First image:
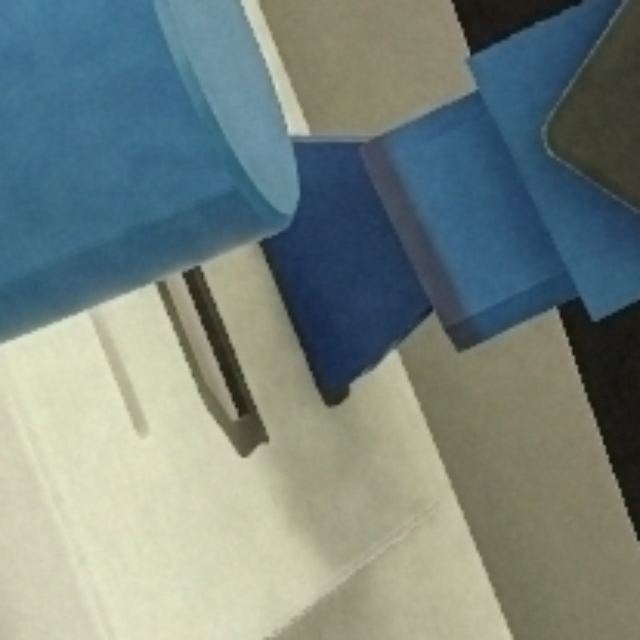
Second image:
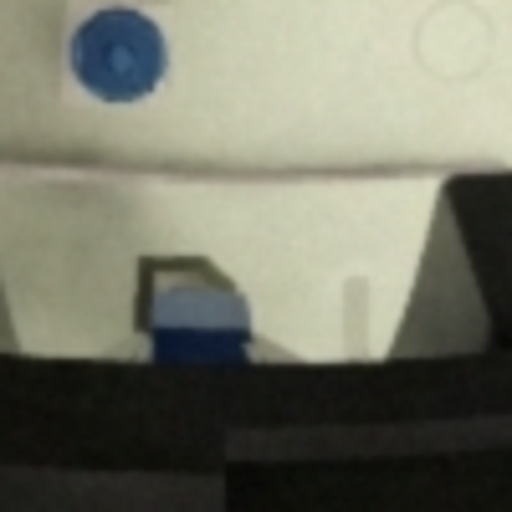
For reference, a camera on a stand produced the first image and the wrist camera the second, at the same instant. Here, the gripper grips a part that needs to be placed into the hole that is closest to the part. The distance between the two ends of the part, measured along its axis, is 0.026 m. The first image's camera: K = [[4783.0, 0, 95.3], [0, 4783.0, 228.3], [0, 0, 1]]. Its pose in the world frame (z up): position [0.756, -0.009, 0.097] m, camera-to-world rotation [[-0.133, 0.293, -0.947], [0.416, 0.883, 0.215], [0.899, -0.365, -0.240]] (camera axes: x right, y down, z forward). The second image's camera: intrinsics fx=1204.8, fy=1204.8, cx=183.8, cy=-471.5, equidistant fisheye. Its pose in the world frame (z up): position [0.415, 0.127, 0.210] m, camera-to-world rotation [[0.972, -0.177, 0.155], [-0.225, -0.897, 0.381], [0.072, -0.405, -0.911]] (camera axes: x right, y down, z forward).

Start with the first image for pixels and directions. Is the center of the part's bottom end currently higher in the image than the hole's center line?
No
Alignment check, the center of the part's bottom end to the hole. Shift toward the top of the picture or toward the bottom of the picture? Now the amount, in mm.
2.2 mm up
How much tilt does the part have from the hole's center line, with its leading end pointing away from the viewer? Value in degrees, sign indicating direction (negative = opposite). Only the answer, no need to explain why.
-5
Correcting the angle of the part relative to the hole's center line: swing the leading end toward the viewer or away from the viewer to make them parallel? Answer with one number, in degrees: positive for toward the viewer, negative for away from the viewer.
-5
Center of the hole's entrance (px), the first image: (191, 305)
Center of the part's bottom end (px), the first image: (410, 249)
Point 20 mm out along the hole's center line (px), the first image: (435, 207)
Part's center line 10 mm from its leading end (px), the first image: (532, 189)
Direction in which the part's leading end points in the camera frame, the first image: [-0.88, 0.44, 0.16]
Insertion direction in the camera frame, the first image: [-0.90, 0.37, 0.24]
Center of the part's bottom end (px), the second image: (196, 339)
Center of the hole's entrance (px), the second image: (185, 326)
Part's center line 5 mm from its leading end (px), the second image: (196, 350)
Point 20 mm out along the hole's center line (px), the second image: (195, 358)
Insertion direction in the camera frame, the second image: [-0.07, 0.41, 0.91]
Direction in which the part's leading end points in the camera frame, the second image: [0.01, 0.34, 0.94]
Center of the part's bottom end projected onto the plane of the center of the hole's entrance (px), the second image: (187, 313)
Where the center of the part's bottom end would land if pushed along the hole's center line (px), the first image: (200, 332)
